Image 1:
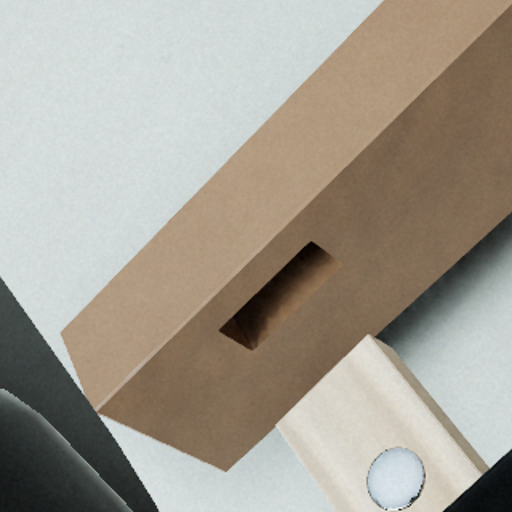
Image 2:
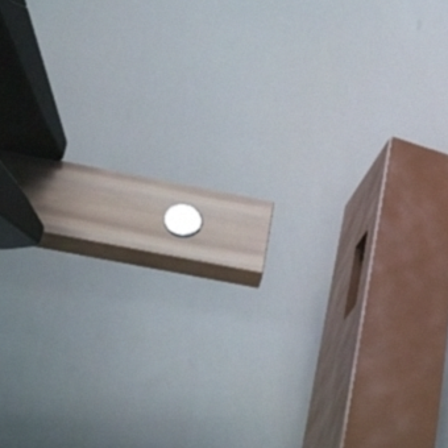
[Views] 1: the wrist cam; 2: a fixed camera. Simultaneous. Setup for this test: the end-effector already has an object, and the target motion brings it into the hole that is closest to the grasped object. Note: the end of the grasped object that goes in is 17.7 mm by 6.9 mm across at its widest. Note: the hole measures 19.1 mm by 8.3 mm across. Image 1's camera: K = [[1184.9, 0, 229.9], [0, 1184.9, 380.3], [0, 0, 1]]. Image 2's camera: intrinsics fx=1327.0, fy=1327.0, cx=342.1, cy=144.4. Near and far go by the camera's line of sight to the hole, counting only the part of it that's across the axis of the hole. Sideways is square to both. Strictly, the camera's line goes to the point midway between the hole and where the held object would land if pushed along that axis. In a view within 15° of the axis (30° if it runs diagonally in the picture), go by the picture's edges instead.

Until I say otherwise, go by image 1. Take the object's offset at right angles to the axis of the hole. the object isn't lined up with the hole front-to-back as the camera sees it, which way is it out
forward, toward the camera
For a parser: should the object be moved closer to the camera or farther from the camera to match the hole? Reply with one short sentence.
It should be moved farther from the camera.
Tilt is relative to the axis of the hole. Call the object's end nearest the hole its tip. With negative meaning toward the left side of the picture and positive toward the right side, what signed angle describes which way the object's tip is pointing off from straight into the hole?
-5°
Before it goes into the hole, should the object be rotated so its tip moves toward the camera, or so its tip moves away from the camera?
It should be rotated so its tip moves away from the camera.
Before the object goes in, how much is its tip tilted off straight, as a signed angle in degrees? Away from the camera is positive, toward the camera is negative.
-7°
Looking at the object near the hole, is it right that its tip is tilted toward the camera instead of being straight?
Yes
